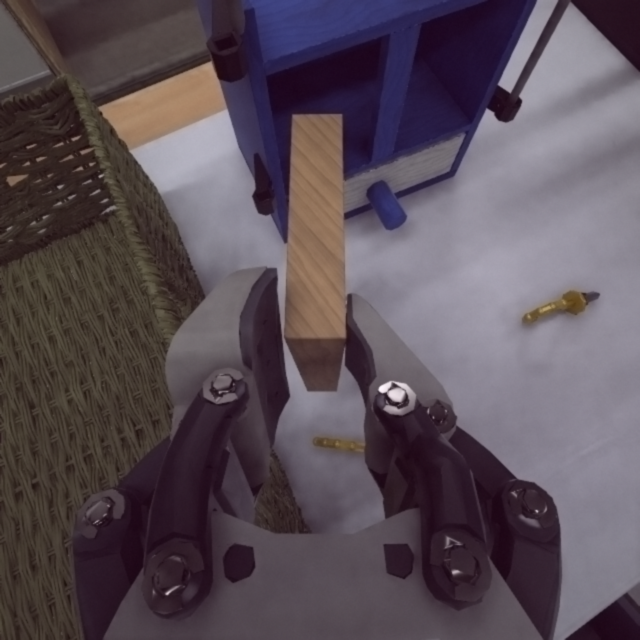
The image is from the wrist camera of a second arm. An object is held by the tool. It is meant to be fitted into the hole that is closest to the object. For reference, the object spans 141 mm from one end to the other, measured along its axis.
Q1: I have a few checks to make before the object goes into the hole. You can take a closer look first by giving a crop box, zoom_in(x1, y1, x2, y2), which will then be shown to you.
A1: zoom_in(210, 0, 310, 100)
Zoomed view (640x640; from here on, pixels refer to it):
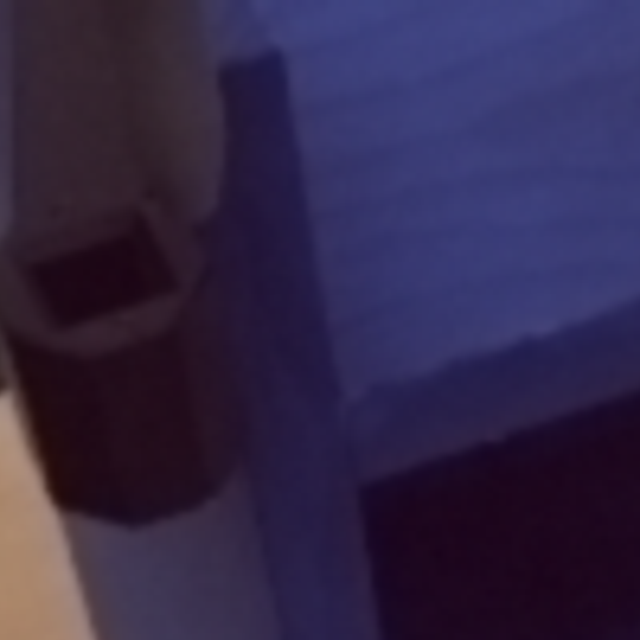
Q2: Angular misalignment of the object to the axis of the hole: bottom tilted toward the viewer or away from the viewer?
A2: toward
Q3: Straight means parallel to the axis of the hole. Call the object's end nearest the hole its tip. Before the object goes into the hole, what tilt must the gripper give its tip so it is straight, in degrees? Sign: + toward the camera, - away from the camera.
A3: -7.3°
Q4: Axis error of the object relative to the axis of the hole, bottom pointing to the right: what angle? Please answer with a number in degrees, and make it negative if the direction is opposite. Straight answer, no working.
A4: -1.9
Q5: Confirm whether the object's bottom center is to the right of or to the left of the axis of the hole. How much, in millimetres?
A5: 6.5 mm right
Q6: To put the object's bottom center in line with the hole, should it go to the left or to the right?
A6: left
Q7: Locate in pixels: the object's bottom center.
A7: (190, 211)
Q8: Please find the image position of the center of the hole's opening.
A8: (94, 267)
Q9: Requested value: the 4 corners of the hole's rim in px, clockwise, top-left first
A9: (17, 246), (132, 210), (172, 288), (56, 324)
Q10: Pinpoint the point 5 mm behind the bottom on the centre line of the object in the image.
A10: (172, 116)
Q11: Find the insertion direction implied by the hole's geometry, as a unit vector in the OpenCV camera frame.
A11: [0.02, 0.32, 0.95]
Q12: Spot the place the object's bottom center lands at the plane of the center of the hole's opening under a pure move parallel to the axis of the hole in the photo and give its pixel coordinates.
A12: (198, 251)
